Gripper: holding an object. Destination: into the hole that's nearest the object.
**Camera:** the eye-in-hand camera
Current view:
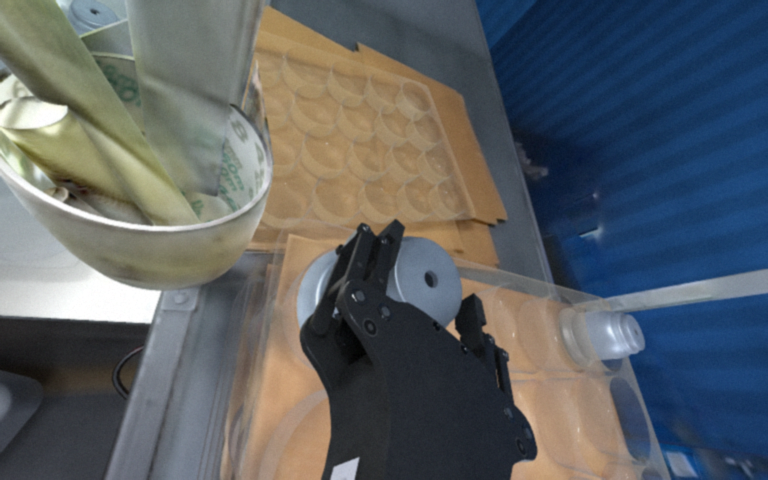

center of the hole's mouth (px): [360, 305]
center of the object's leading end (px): [356, 306]
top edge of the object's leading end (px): [337, 250]
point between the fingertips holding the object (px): [430, 271]
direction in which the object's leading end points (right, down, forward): [-0.56, 0.36, 0.75]
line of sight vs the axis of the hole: 30.6°
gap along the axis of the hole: 0.0017 m
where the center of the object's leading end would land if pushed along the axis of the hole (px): [355, 307]
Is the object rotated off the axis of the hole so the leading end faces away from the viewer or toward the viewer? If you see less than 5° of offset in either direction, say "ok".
ok
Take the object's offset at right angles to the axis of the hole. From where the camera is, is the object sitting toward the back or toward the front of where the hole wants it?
front
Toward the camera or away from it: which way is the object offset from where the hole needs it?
Toward
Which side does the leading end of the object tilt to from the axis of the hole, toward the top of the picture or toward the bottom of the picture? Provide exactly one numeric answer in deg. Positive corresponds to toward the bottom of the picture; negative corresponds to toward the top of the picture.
0.0
